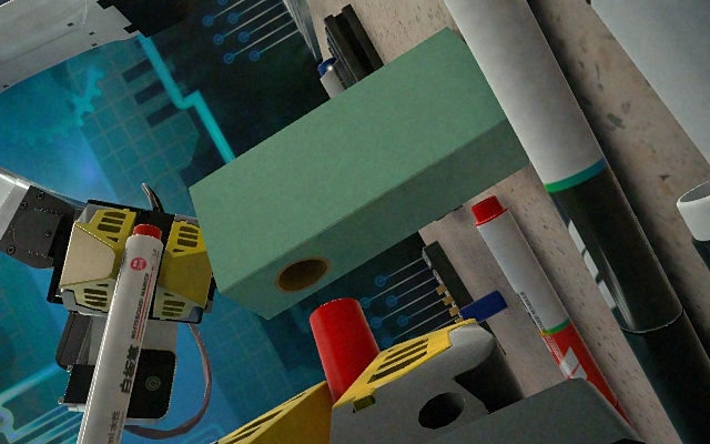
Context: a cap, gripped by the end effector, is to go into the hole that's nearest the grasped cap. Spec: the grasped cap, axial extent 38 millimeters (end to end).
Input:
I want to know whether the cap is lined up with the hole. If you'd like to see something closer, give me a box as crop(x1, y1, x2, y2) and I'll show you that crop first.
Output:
crop(200, 180, 460, 440)
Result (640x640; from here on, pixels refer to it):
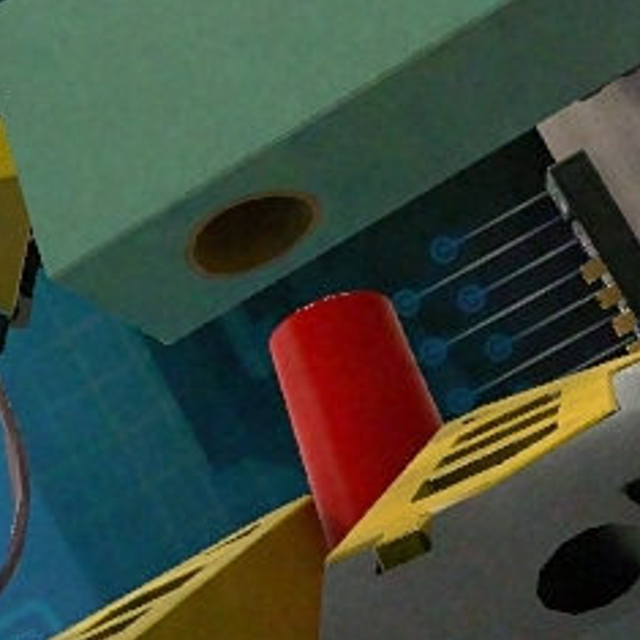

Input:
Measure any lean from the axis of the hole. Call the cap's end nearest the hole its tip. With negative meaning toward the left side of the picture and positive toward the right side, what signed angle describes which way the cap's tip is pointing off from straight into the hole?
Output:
+4°

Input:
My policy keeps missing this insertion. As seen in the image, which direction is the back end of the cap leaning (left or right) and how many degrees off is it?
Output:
Left, 4 degrees

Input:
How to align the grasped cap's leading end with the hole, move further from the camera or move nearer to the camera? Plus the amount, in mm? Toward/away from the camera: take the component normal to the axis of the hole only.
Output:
9 mm further

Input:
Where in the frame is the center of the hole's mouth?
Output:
(252, 235)

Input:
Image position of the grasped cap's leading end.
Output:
(331, 326)

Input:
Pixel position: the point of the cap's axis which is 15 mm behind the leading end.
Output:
(372, 442)

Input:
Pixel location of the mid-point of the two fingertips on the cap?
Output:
(406, 484)

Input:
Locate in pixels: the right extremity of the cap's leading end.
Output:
(391, 303)

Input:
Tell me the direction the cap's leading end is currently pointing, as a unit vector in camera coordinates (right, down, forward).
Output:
[-0.33, -0.75, 0.57]

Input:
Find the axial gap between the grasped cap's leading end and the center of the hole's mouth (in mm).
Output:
21

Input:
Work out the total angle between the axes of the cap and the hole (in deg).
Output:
4
